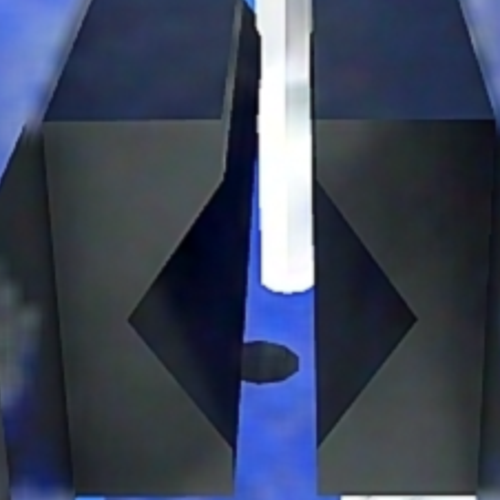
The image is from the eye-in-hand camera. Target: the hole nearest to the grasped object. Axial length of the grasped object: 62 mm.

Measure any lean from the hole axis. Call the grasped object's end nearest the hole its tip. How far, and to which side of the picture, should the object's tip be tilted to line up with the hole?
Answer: 3° to the left
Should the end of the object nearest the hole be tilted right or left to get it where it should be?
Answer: left
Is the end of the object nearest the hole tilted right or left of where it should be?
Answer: right
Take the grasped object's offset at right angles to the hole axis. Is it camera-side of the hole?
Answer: No.
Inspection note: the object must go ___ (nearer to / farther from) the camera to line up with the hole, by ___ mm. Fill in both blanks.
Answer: Nearer to, 2.4 mm
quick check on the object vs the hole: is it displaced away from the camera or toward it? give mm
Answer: away from the camera, 2.4 mm
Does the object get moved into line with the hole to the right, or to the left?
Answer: left
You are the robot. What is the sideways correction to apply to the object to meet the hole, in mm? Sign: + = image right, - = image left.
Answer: -2.3 mm
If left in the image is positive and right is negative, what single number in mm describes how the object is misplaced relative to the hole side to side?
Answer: -2.3 mm
